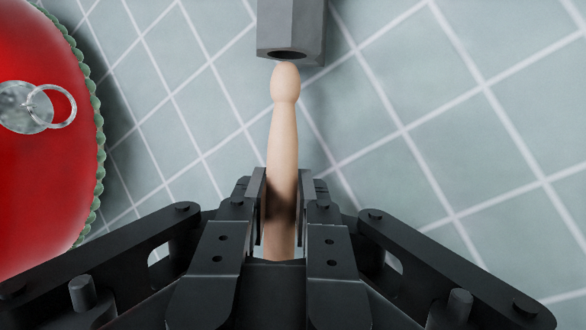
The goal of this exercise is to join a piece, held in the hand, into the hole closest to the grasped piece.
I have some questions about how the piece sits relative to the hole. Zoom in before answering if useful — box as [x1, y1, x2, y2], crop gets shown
[190, 20, 340, 170]
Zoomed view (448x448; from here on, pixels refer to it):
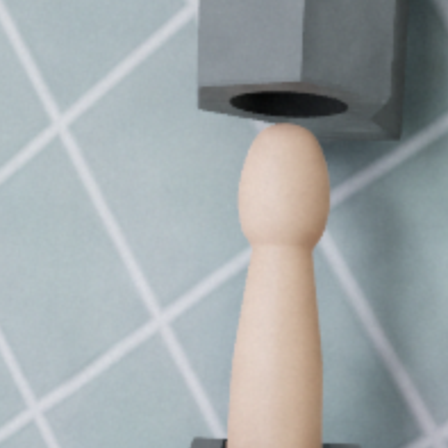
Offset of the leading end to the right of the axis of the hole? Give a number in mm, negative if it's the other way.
0
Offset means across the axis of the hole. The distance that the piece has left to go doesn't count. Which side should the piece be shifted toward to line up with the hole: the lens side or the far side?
the far side
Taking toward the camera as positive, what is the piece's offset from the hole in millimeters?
3 mm
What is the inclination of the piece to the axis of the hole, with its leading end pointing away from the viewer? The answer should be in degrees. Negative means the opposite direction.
0
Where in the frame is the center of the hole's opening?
(289, 105)
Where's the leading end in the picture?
(287, 125)
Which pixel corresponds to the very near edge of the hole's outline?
(289, 91)
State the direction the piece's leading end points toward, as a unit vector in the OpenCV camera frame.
[0.04, -0.99, -0.14]
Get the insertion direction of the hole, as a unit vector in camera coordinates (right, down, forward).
[0.04, -0.99, -0.13]
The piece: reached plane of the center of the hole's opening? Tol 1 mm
no
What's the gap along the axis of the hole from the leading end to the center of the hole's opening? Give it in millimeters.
3 mm
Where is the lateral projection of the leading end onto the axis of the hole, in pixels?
(288, 128)
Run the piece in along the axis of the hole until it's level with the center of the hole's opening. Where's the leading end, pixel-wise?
(288, 100)
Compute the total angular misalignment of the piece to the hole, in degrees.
0
